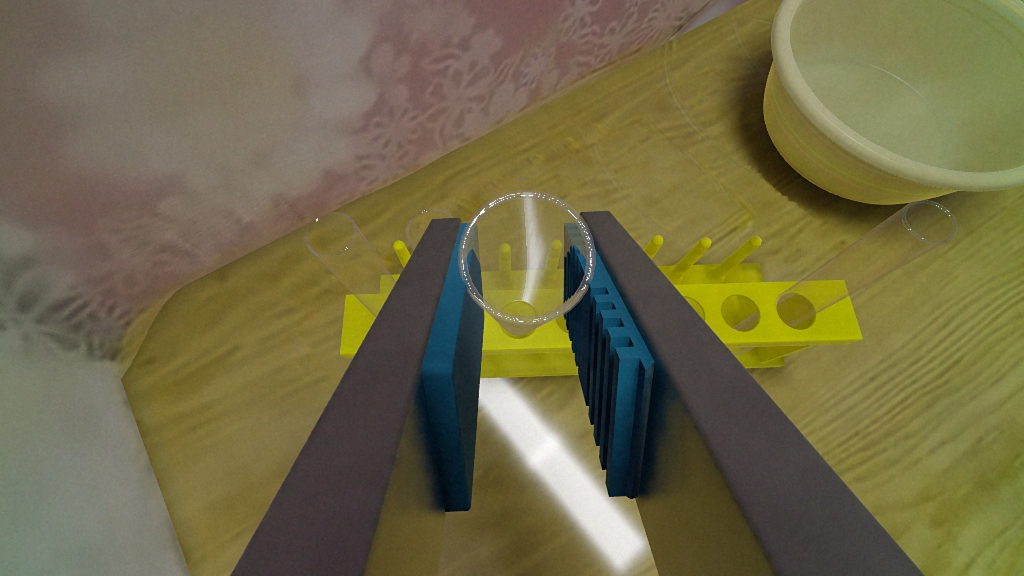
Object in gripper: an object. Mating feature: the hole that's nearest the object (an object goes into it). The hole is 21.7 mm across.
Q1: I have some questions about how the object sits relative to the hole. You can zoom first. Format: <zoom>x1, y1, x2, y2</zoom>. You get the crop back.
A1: <zoom>410, 230, 570, 390</zoom>
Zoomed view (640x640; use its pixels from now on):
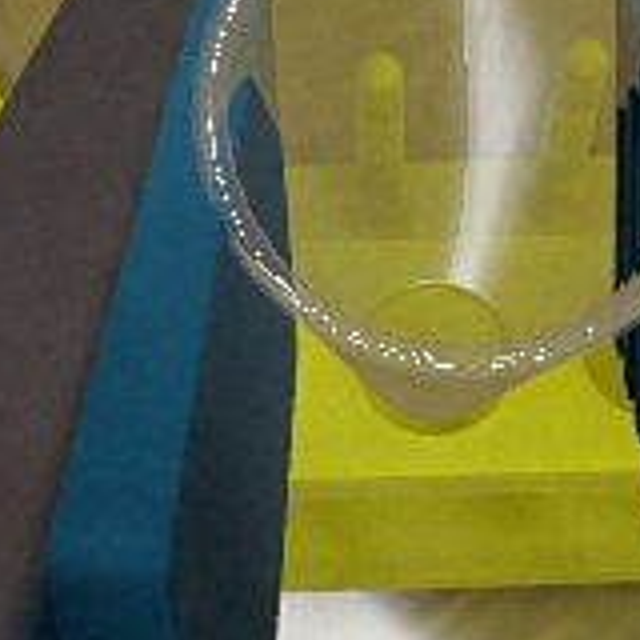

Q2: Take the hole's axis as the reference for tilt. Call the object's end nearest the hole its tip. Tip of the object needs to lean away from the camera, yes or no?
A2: No

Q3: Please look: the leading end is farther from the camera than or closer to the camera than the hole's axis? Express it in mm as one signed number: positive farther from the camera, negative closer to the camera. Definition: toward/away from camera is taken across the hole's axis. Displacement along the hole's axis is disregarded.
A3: -2.2

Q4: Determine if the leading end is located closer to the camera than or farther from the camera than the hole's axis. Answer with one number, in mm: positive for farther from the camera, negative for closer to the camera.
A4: -2.2

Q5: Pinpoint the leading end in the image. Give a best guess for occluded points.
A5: (432, 353)

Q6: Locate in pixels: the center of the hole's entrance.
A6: (433, 359)

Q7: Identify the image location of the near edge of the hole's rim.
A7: (427, 435)

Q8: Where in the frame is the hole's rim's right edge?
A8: (511, 366)

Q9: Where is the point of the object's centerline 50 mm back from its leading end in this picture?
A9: (435, 331)

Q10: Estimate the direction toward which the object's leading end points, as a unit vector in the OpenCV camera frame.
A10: [0.01, 0.12, 0.99]

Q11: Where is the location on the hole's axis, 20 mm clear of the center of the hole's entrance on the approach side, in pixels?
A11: (437, 315)

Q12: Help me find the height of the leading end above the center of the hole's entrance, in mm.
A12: 10.0 mm

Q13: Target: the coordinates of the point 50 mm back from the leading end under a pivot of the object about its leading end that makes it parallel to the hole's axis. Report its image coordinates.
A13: (443, 221)

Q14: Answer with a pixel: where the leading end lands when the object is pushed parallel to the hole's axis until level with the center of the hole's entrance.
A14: (430, 374)
